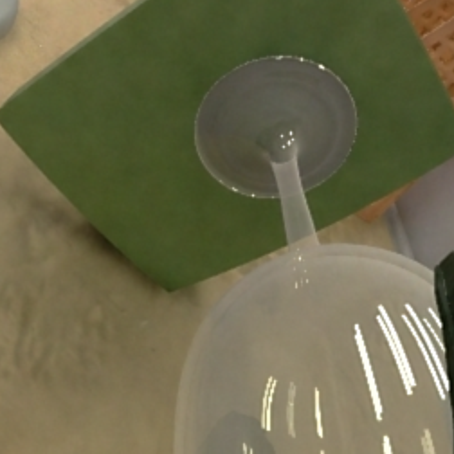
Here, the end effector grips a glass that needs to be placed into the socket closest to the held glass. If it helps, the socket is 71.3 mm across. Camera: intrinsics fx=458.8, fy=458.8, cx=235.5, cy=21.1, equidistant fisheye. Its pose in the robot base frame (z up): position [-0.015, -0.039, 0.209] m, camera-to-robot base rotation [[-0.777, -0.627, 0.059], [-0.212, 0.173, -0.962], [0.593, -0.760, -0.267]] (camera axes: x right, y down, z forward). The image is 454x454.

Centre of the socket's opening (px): (278, 131)
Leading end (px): (276, 131)
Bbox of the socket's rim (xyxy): [198, 57, 358, 193]
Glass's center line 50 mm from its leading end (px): (294, 205)
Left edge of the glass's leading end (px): (195, 140)
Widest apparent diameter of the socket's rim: 160 px
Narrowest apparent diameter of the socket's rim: 135 px
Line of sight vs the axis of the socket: 32 deg
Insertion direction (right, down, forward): [0.04, -0.31, 0.95]
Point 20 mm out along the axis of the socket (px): (280, 156)
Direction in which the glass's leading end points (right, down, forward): [-0.04, -0.29, 0.96]
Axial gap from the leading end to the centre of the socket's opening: 6.4 mm
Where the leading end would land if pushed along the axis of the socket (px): (276, 123)

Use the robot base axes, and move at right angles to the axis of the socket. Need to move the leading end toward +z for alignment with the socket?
No

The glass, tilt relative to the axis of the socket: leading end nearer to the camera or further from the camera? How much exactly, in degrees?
Further, 1 deg

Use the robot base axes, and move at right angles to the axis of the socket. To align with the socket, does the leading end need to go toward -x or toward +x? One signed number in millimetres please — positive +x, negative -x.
-3.2

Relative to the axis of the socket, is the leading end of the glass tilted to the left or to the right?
Left

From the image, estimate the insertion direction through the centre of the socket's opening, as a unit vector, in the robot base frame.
[0.22, -0.98, 0.00]

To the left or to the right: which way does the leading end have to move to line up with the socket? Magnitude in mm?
Right, 0.8 mm

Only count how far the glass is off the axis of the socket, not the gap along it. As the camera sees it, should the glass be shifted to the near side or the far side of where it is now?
the far side
